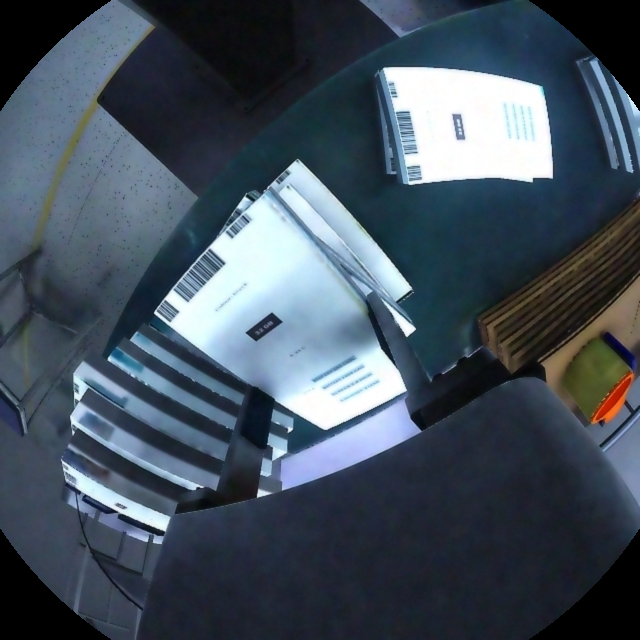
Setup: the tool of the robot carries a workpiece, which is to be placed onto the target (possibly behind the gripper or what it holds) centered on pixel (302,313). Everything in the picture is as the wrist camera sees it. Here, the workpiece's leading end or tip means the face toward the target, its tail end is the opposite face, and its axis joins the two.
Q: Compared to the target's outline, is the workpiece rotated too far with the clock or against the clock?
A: with

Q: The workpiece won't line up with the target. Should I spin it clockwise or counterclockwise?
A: Spin it 11° counterclockwise.

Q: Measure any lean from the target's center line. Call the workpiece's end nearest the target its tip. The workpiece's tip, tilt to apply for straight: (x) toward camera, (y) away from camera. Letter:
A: y

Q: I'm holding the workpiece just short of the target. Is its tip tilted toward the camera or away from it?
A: Toward the camera.

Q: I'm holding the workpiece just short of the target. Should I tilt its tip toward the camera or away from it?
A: Away from the camera.
